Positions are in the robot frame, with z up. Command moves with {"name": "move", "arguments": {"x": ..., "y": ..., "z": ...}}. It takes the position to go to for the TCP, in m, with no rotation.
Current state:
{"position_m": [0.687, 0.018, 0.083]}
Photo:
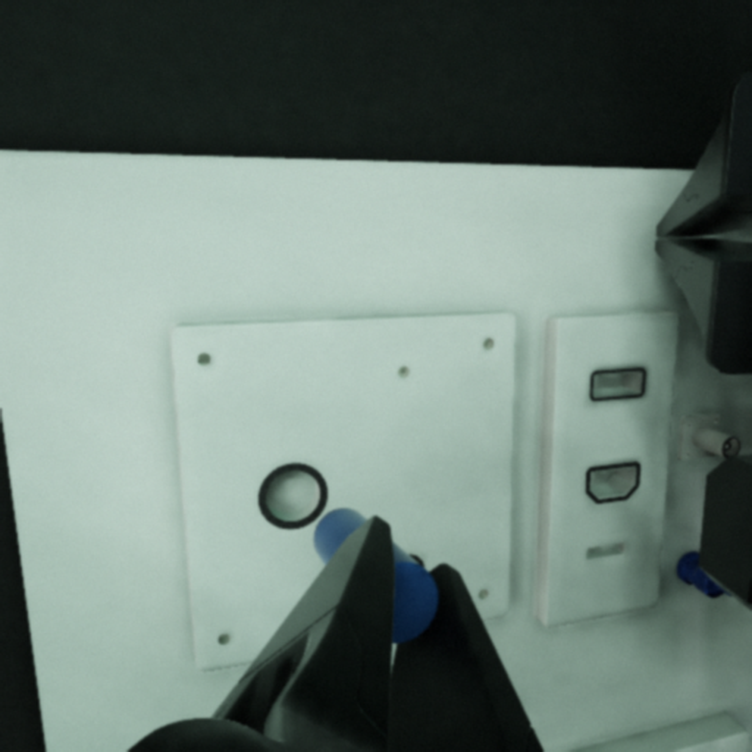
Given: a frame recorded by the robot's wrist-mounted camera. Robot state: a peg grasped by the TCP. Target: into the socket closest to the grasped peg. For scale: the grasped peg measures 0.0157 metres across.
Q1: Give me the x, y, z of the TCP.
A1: [0.687, 0.018, 0.083]
